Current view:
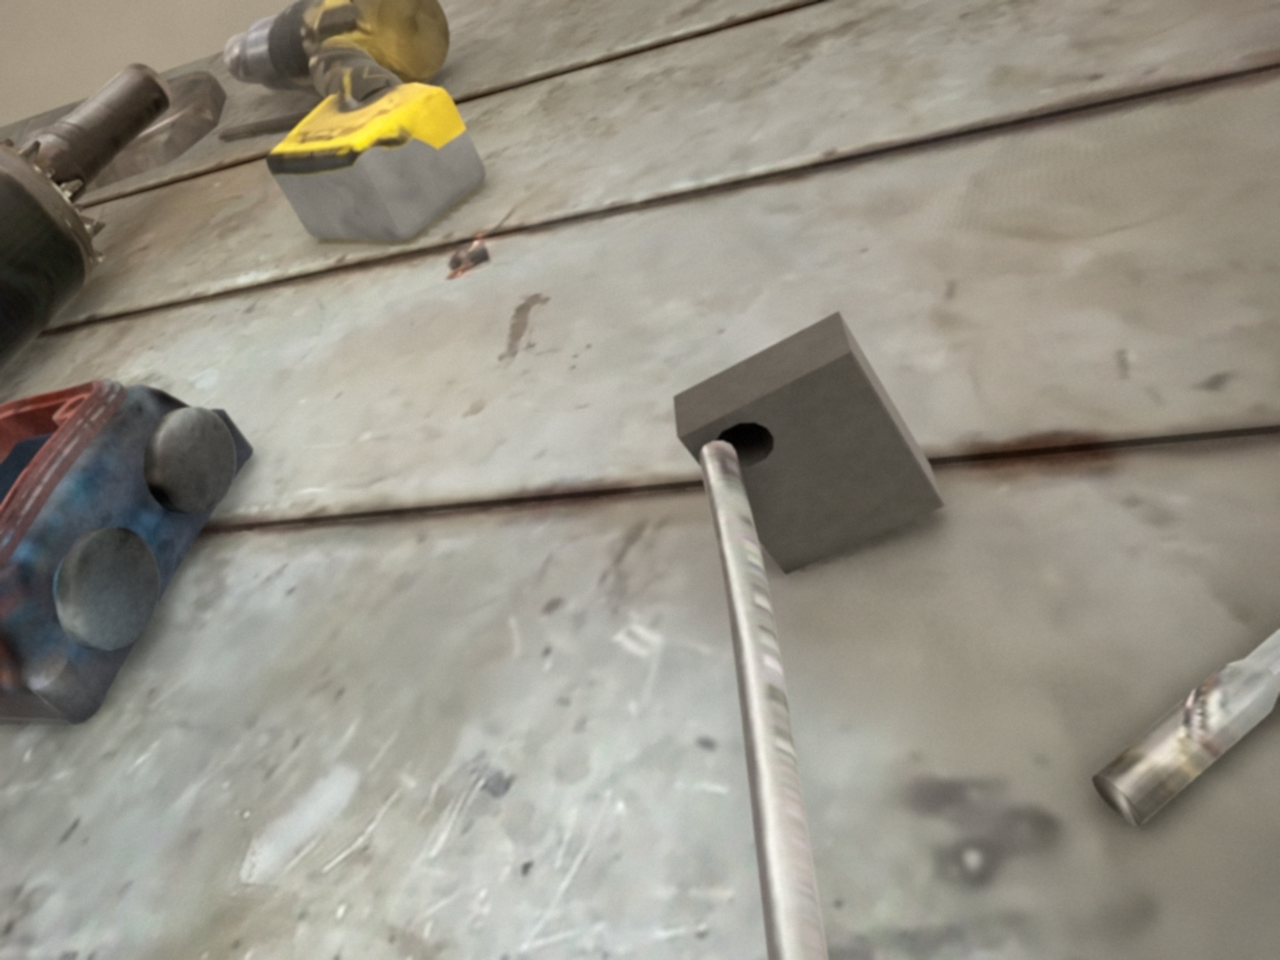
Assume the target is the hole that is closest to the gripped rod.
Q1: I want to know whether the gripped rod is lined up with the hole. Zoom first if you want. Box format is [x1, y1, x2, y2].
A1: [620, 370, 840, 590]
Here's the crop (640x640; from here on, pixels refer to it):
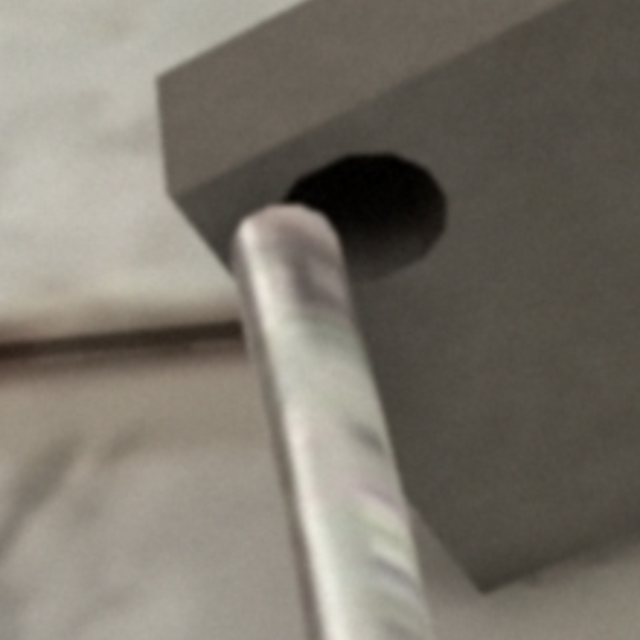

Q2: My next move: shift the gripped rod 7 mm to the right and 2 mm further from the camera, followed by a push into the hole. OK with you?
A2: No. Swing the gripped rod's rear end 4° further from the camera, pivoting on its leading end. Then make that move, and push it straight in.
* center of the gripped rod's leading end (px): x=283, y=248
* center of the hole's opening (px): x=361, y=219
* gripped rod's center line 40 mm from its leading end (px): x=319, y=555
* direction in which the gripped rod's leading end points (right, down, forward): [-0.01, -0.61, 0.79]
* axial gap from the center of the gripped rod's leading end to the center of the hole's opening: 5 mm
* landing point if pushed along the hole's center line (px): x=278, y=210
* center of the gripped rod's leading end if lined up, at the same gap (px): x=367, y=257
